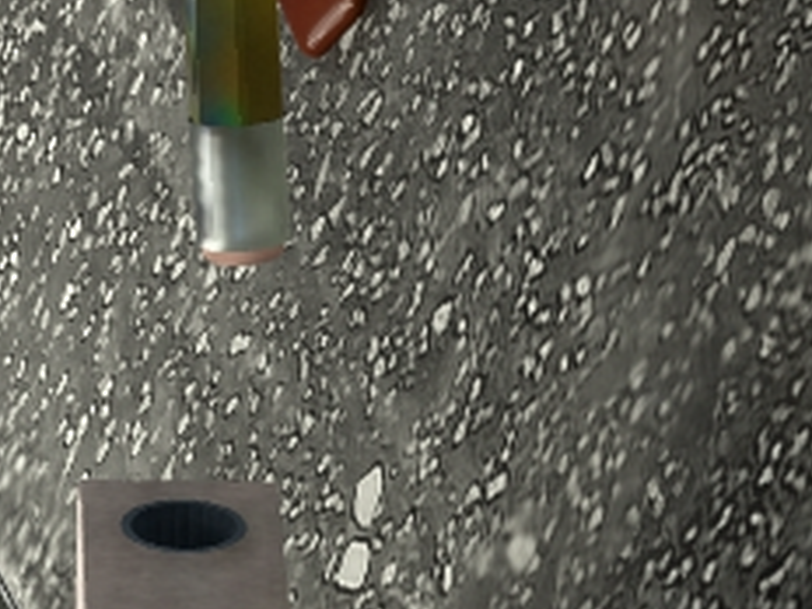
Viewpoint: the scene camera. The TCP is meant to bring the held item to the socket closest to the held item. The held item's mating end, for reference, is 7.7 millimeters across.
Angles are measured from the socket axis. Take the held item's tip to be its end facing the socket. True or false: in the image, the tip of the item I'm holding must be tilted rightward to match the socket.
False
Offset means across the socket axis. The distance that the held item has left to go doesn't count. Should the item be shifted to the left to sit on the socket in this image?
Yes
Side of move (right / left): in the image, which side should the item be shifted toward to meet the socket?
Left
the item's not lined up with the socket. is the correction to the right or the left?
to the left
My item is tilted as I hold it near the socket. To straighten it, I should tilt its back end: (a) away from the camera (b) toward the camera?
b
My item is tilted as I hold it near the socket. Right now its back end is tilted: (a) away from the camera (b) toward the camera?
a
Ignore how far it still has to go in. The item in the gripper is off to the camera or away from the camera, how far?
Away from the camera, 1.5 mm.
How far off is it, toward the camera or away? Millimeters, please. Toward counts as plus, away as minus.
-1.5 mm
